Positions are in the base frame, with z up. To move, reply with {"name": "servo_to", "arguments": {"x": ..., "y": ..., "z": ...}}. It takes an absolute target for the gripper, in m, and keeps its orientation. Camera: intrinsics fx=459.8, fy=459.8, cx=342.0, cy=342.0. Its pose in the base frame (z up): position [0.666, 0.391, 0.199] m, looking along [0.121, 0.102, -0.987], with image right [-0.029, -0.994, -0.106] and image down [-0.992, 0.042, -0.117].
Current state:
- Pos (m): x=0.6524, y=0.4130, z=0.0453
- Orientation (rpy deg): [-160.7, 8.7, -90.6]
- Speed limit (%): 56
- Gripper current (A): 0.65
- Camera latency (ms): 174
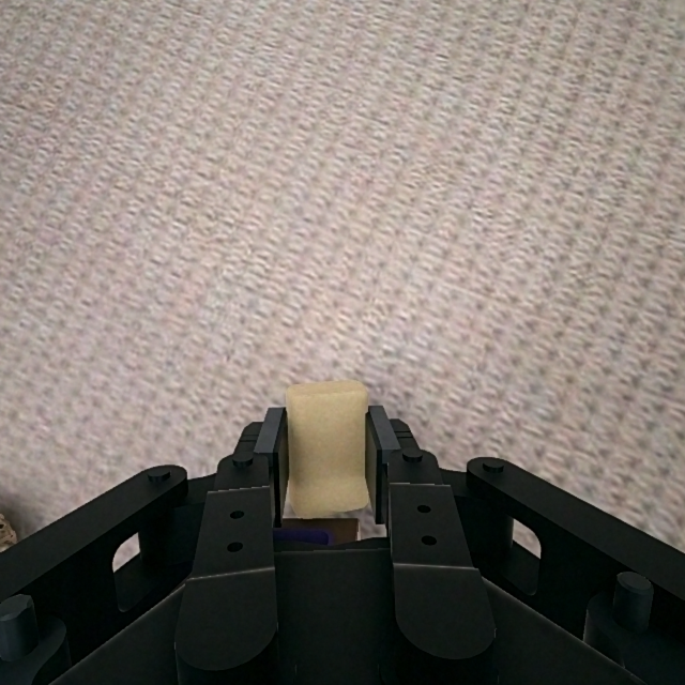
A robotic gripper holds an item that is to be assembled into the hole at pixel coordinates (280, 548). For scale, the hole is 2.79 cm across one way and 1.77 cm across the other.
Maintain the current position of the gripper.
{"name": "servo_to", "arguments": {"x": 0.6524, "y": 0.4130, "z": 0.0453}}
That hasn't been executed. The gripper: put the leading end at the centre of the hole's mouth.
{"name": "servo_to", "arguments": {"x": 0.6445, "y": 0.4247, "z": 0.0666}}
